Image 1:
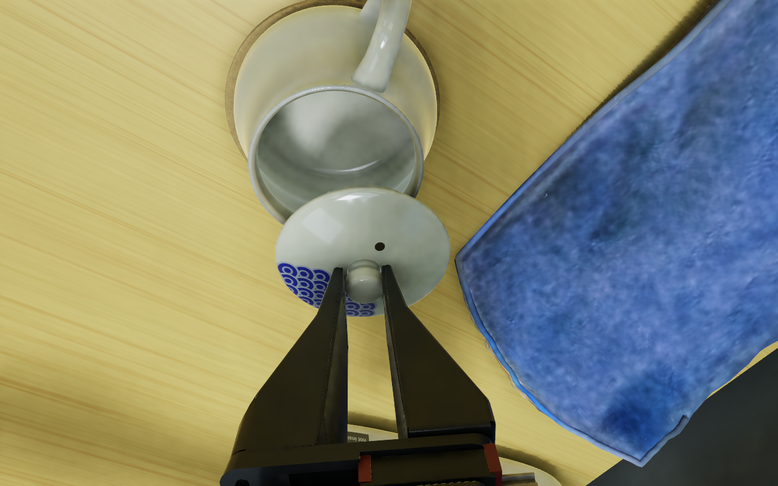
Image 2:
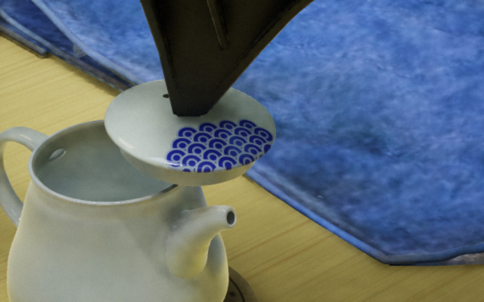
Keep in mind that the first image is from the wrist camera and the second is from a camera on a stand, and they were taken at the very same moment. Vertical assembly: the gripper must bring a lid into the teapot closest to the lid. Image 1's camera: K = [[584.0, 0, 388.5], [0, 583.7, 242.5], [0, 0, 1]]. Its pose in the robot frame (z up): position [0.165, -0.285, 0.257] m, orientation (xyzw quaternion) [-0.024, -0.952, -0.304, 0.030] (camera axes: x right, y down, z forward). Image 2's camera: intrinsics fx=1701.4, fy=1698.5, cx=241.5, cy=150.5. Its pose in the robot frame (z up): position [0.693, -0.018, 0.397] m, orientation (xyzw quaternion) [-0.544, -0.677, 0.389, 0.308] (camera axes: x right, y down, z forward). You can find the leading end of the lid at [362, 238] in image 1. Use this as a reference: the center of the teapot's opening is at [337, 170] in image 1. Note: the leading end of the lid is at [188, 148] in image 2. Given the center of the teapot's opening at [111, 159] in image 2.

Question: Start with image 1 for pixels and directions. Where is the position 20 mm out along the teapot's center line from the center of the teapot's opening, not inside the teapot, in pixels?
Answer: [337, 199]
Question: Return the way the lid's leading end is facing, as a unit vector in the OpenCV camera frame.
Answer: [-0.06, -0.66, 0.75]
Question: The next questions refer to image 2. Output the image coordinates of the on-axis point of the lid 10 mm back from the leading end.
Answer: [190, 126]
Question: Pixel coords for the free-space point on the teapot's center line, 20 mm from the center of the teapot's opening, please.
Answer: [109, 112]
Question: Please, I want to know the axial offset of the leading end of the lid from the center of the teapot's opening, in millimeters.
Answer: 4
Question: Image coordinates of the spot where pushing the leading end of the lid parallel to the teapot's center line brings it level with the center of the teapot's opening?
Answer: [188, 157]
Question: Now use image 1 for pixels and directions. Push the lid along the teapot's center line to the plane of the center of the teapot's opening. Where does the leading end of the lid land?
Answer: [362, 232]
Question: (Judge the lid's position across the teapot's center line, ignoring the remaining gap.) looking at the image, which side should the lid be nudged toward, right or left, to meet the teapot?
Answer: left
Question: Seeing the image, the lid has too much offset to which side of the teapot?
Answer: The right
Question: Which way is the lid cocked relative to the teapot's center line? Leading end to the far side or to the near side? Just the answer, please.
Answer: near side
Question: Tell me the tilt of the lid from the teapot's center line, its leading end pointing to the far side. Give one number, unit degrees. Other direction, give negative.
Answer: -6
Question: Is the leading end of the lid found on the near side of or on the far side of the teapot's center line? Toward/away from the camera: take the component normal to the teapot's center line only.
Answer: far side
